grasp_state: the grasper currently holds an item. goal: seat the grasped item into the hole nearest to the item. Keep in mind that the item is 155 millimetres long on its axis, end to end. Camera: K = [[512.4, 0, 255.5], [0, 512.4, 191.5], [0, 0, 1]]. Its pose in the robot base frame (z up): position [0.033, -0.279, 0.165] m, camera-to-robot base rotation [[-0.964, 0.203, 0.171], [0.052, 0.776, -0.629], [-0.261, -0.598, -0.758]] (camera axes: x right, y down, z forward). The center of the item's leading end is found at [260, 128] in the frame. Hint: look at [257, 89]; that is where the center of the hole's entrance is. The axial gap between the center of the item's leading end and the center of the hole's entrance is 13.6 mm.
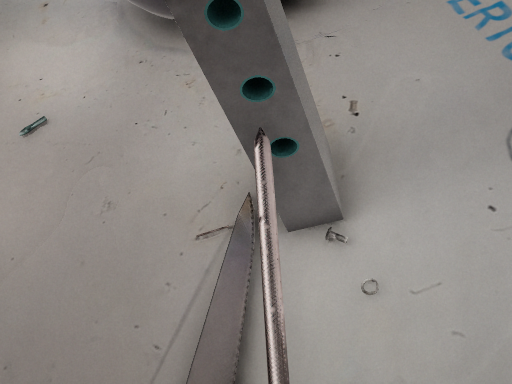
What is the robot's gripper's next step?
Tilt the item's tail end 13.3 deg toward the camera, pivoting on its leading end. Move the item 2.1 mm toward the camera. Then slide it straight in.

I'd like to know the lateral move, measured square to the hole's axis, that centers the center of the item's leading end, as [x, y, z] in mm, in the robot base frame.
[-0.4, 0.0, 2.1]

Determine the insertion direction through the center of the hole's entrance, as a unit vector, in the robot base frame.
[0.00, -1.00, 0.00]
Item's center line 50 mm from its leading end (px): [273, 314]
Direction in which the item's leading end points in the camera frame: [-0.05, -0.90, 0.43]
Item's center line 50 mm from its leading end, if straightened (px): [273, 296]
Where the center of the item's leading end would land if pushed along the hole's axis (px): [258, 95]
